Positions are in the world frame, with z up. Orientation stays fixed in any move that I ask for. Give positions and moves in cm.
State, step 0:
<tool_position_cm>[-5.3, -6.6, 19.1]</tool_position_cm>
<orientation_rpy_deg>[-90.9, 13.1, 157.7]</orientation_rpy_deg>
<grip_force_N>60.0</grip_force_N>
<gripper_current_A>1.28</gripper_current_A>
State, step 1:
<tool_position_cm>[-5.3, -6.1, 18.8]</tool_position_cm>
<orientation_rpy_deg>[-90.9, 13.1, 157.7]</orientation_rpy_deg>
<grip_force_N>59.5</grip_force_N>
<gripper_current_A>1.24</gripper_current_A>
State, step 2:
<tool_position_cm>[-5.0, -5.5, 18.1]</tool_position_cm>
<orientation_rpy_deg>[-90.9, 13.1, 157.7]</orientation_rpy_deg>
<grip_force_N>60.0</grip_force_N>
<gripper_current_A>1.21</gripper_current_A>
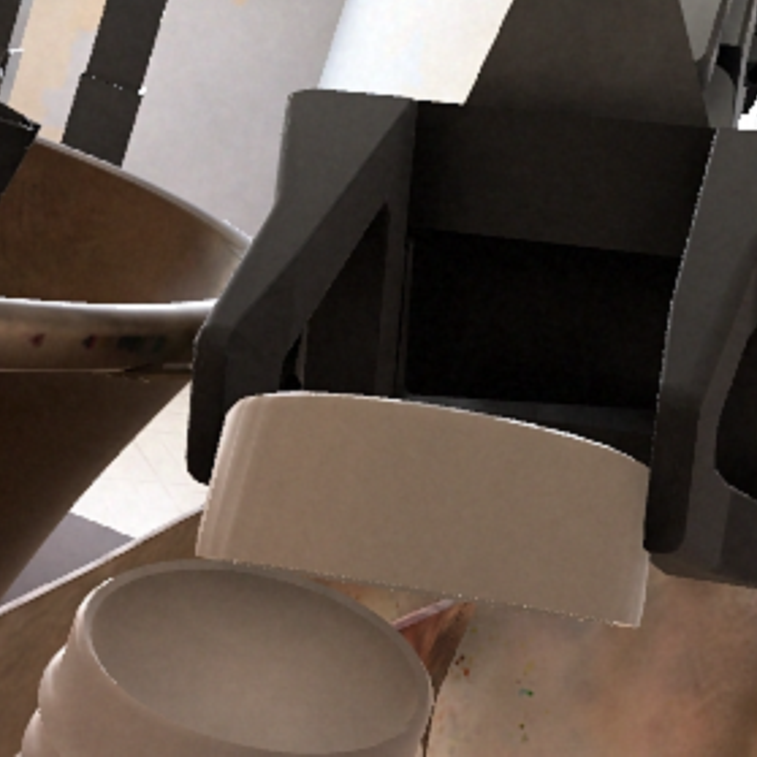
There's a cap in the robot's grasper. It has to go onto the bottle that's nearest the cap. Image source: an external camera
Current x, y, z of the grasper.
[-5.0, -5.5, 18.1]

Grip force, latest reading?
60.0 N
